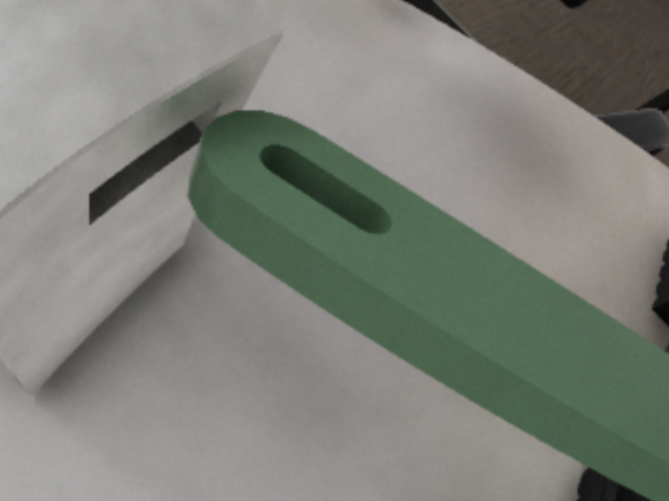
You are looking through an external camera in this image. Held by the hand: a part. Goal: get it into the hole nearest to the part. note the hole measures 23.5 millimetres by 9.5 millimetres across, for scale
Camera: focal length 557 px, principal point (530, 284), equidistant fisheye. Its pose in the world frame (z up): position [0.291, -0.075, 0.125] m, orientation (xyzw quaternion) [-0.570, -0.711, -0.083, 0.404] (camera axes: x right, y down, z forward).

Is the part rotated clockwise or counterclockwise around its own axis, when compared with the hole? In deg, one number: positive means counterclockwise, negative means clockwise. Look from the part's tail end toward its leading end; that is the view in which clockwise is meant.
-17

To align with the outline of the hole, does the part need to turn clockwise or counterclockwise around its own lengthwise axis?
counterclockwise

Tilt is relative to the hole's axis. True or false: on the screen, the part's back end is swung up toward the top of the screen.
True

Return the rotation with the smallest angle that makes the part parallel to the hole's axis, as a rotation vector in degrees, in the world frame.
[-10, 5, -9]

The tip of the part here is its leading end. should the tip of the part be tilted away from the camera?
no

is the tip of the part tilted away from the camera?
yes

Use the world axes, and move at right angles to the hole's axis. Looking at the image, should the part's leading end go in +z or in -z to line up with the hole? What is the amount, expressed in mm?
4 mm -z

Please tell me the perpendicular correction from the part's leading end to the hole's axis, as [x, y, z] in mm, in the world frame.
[5.6, -2.9, -3.7]

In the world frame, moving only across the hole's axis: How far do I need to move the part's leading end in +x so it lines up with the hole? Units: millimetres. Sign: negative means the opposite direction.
+6

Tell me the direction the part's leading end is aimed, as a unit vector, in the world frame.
[-0.31, -0.93, -0.19]

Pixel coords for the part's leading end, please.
(208, 140)

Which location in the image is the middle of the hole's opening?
(154, 161)

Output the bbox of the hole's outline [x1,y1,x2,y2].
[88, 100, 222, 227]

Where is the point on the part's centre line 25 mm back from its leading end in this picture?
(359, 237)

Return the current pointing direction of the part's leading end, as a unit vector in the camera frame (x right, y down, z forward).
[-0.81, -0.52, -0.26]

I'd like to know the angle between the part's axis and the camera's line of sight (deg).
69

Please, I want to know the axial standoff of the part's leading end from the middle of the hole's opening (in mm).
4

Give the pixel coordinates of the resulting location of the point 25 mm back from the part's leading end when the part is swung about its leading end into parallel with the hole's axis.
(332, 272)

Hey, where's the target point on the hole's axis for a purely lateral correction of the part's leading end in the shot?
(169, 179)

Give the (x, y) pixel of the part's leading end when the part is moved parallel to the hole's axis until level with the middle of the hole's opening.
(192, 122)
